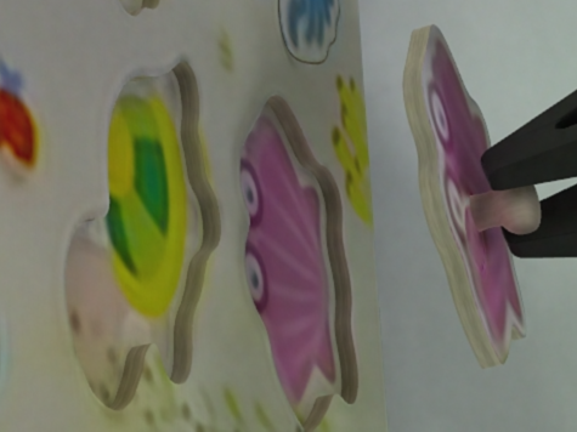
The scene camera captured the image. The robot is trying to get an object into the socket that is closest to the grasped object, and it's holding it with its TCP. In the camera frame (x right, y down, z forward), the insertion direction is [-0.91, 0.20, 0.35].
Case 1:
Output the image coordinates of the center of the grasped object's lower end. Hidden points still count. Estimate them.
[454, 200]

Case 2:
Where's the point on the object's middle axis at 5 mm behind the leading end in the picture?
[480, 194]

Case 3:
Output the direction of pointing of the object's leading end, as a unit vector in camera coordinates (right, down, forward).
[-0.93, 0.25, 0.27]

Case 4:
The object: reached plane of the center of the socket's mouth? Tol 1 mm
No

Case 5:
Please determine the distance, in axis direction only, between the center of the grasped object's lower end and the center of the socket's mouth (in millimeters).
35.9

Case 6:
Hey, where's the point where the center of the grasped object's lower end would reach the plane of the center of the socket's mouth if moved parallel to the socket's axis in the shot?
[277, 237]

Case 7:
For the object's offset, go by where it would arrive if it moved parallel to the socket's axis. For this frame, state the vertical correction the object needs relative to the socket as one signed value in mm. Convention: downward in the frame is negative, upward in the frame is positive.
-5.7 mm

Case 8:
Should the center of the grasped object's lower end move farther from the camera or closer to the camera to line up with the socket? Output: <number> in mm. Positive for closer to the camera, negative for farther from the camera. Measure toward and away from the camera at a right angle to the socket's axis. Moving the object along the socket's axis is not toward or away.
-8.0

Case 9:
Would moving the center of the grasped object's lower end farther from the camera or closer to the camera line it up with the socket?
Farther

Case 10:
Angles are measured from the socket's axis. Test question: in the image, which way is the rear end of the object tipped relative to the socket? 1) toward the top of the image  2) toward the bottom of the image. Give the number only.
1

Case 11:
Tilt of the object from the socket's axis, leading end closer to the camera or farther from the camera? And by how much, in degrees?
4.7° closer

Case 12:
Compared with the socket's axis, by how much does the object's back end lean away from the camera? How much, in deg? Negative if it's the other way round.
+4.7
